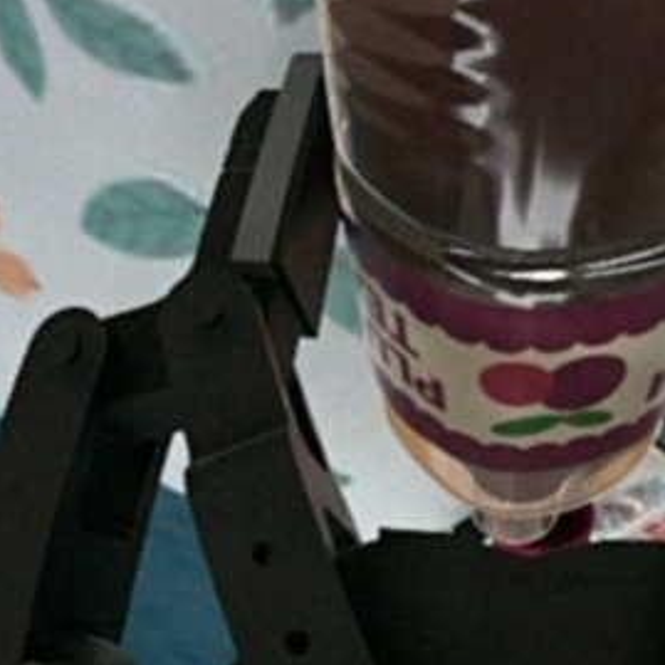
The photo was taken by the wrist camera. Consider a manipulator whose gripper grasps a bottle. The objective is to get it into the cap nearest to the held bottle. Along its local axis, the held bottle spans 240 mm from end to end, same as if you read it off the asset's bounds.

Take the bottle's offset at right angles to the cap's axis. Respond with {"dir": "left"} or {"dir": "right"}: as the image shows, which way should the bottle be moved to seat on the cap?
{"dir": "right"}

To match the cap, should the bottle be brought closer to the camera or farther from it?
Farther

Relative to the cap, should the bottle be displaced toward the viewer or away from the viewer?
Away from the viewer

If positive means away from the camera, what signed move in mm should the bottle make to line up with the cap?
+5.0 mm

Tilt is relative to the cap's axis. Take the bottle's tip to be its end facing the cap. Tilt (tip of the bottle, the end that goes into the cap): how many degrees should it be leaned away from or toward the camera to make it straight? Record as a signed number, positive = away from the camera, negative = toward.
-12.0°

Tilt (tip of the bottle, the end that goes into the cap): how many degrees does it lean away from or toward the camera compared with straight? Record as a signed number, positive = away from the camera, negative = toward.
12.0°
